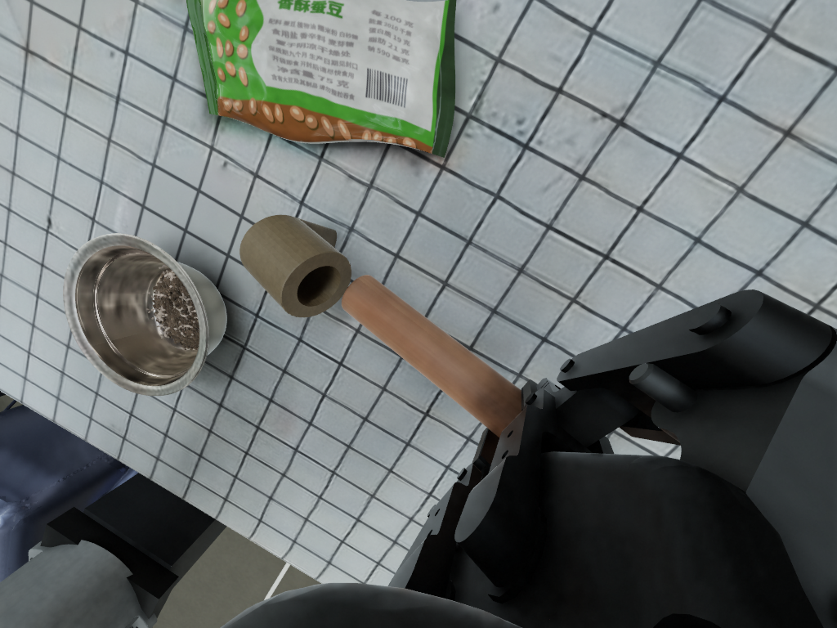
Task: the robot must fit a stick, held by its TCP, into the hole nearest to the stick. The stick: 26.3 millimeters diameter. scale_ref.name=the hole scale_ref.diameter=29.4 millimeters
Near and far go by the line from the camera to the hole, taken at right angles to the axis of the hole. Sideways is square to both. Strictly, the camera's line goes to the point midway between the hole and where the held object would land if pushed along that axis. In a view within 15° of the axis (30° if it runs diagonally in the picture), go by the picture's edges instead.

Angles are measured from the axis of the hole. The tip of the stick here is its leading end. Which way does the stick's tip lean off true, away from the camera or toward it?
Toward
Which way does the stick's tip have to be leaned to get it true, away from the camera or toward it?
Away
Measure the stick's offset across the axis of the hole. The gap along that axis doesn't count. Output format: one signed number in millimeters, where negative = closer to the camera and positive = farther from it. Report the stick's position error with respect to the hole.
4.0
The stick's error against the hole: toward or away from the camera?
Away
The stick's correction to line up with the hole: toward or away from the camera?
Toward
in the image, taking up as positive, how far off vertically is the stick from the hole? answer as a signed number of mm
+12.5 mm
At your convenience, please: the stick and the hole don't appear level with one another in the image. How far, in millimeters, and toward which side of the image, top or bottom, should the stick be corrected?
Toward the bottom, 12.5 mm
